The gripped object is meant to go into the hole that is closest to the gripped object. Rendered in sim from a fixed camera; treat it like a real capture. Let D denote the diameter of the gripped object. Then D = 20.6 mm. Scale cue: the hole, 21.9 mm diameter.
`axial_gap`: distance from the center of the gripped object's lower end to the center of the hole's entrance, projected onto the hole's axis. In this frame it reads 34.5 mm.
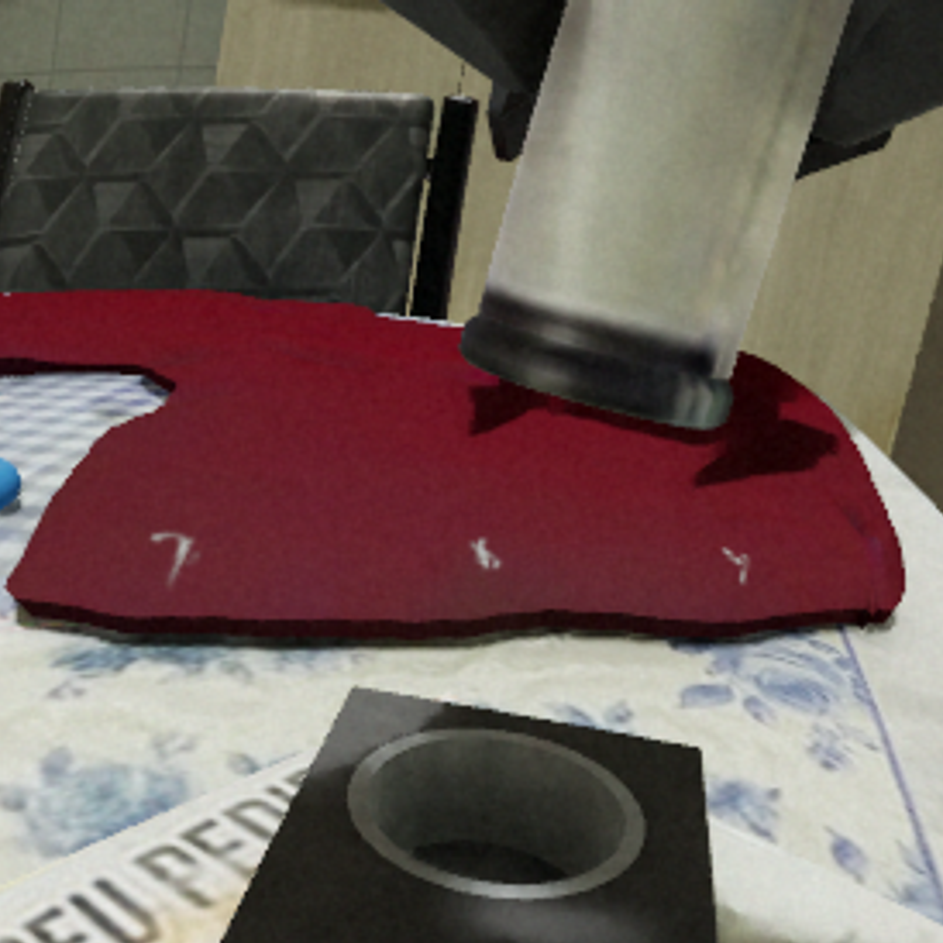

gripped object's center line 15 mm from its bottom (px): (647, 199)
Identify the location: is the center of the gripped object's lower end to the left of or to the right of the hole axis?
right
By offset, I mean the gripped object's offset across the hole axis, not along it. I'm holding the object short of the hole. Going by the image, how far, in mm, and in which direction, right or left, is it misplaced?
2 mm, right
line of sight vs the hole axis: 57.0 deg
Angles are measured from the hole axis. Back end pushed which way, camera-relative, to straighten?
Toward the camera.
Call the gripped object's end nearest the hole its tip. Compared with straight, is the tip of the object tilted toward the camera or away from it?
The tip is tilted 2.5° toward the camera.
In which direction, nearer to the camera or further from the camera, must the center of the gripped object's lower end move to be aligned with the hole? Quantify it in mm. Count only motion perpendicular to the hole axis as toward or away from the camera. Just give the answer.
5 mm nearer
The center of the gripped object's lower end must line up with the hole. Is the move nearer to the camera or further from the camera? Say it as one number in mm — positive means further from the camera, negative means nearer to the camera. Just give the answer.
-5
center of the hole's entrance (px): (497, 803)
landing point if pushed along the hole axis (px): (521, 775)
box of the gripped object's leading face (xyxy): [456, 352, 723, 431]
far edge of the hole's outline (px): (509, 740)
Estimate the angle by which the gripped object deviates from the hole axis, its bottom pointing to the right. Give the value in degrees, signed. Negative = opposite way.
-5.2
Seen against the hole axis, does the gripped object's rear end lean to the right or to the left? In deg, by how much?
5.2 deg right
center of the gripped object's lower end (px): (591, 387)
